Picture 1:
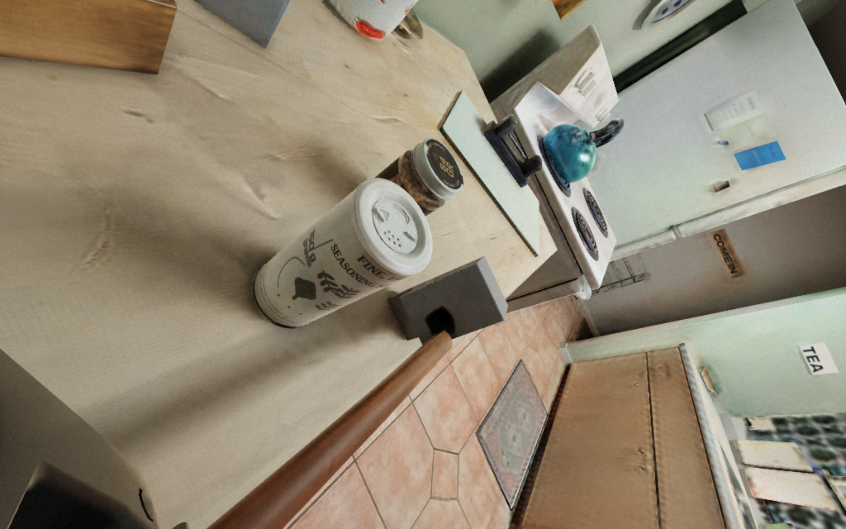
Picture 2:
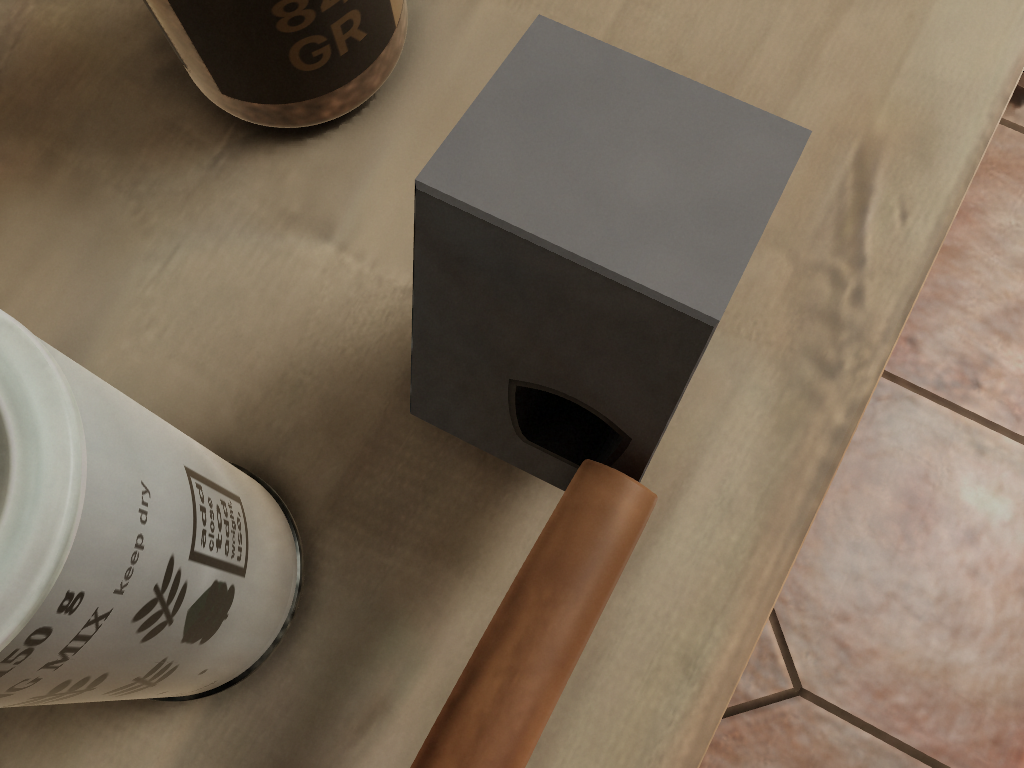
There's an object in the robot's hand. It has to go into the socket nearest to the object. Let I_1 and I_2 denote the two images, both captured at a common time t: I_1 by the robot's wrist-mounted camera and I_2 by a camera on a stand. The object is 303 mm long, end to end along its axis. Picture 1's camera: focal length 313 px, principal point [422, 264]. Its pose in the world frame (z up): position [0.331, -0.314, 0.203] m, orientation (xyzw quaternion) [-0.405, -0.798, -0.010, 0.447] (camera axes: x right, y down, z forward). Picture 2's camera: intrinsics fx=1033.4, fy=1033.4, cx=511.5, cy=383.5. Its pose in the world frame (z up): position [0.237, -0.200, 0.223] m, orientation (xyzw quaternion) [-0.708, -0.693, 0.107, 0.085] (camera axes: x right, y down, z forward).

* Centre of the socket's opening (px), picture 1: [440, 322]
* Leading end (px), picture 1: [443, 339]
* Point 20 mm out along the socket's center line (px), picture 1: [431, 332]
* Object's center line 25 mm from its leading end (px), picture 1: [425, 356]
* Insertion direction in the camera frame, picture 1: [0.32, -0.16, 0.93]
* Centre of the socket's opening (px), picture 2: [563, 429]
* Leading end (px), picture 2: [619, 482]
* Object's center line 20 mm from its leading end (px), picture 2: [558, 598]
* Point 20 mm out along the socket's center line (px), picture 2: [505, 535]
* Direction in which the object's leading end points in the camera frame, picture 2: [0.48, -0.82, 0.30]
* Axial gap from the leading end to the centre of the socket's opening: 2.9 mm
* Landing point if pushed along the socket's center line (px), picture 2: [627, 468]
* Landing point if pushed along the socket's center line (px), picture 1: [444, 338]
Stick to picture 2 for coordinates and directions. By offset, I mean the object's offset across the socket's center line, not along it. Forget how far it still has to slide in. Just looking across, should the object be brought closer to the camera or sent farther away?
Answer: closer
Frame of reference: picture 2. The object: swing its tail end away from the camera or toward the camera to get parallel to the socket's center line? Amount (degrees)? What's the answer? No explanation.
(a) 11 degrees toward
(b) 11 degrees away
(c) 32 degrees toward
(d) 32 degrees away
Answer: a
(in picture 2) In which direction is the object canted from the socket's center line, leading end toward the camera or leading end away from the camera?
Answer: Toward
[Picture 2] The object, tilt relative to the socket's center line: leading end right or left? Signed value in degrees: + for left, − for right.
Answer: -1
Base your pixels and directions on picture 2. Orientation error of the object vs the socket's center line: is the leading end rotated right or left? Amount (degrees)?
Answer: 1 degree right
